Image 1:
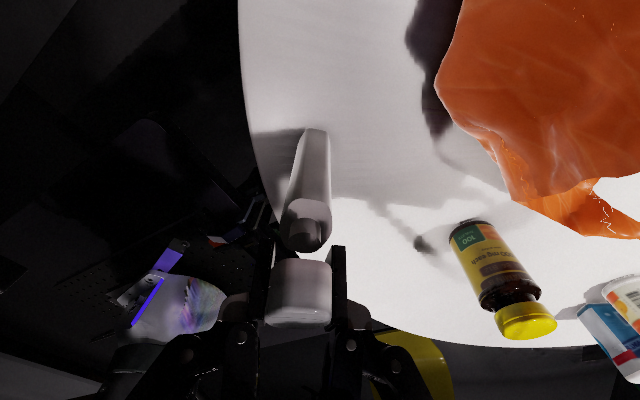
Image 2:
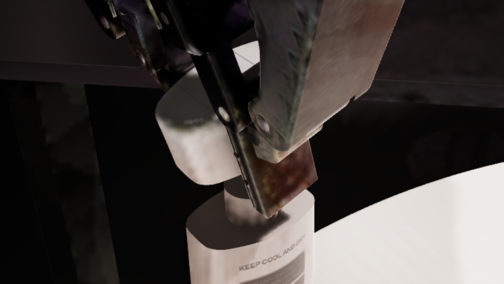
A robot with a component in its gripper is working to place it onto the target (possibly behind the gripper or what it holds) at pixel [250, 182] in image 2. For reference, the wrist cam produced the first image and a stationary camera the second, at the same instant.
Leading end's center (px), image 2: x=243, y=134

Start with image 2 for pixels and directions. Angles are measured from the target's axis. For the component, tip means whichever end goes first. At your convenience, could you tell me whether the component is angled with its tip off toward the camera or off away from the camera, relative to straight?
Away
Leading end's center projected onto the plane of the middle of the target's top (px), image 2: x=245, y=184
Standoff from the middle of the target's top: 19 mm
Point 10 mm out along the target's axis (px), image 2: x=249, y=157
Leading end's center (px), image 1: x=300, y=275

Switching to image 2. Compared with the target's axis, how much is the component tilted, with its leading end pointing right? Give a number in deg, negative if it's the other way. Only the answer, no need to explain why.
11

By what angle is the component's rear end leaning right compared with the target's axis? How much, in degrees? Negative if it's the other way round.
-11
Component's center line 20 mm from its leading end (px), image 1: x=297, y=319

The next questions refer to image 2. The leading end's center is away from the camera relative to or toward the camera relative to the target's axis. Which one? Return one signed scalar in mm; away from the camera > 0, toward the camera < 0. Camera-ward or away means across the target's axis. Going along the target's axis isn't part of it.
-1
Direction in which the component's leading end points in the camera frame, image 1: [0.03, -0.81, 0.58]

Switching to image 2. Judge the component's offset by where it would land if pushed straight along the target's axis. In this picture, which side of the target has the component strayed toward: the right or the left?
It has strayed toward the left.
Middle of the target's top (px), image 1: x=304, y=243
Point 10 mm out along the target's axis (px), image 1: x=303, y=258
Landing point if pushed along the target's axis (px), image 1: x=303, y=245

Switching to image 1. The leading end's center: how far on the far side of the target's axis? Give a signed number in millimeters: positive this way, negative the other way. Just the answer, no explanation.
2

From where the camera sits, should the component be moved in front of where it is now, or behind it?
in front
